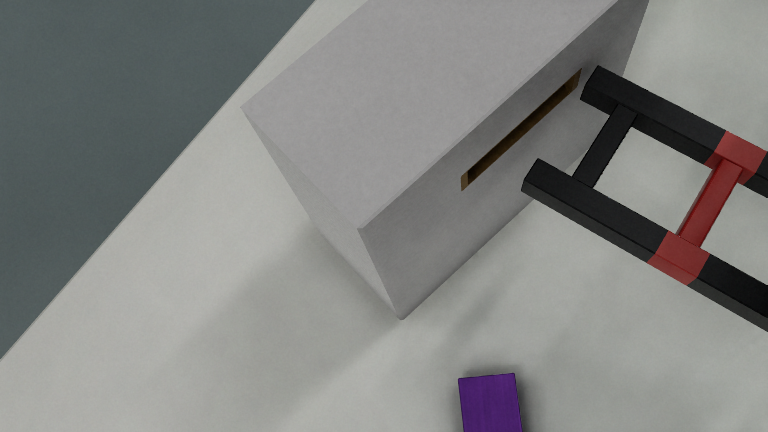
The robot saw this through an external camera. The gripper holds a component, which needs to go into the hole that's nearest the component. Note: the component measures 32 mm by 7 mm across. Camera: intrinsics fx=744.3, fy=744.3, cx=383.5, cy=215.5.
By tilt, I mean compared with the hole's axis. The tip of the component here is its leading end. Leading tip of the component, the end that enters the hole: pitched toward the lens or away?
Toward the lens
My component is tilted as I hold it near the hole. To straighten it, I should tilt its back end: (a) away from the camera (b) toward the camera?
b
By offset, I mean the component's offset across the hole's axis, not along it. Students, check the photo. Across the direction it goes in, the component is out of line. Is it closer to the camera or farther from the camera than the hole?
Farther
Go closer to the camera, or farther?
Closer.
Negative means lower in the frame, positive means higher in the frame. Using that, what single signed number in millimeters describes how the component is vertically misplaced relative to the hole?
+5.7 mm
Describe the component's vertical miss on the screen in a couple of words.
Too far up
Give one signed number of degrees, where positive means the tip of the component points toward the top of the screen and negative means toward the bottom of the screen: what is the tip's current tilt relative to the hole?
-12
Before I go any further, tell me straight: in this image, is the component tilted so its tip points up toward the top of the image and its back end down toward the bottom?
No
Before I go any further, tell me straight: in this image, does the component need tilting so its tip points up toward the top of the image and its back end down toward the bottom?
Yes
